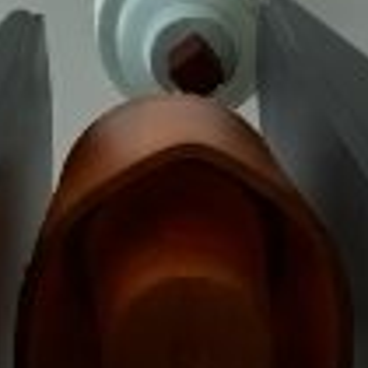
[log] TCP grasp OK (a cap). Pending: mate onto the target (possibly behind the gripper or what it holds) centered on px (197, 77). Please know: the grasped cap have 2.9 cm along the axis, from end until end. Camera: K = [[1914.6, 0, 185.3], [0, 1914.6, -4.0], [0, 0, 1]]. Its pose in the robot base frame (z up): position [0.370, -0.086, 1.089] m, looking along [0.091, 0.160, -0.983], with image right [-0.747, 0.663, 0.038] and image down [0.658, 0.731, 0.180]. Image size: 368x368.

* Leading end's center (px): [169, 201]
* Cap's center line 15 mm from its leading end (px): [177, 273]
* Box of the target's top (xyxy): [165, 47, 228, 108]
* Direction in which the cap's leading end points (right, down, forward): [-0.04, -0.18, 0.98]
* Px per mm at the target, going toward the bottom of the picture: 11.9
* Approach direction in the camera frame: [-0.04, -0.18, 0.98]
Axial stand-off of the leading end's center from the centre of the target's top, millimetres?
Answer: Hard to tell from nearly end-on: probably 19 to 36 mm. A look from the side would help.
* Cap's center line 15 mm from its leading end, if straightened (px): [177, 273]
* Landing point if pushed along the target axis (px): [159, 103]
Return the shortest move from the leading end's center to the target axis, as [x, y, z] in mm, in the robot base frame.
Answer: [-3.7, 0.5, 0.0]
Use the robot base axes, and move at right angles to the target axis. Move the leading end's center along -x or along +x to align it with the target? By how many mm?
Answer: 4 mm -x
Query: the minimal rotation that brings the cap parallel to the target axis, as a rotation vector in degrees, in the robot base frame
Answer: [0, 0, 0]
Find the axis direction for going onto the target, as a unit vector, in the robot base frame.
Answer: [0.00, 0.00, -1.00]
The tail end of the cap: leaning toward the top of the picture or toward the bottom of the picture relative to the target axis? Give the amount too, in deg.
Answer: 0 deg
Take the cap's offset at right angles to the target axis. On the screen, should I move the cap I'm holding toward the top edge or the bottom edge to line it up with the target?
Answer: top
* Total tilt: 0 deg
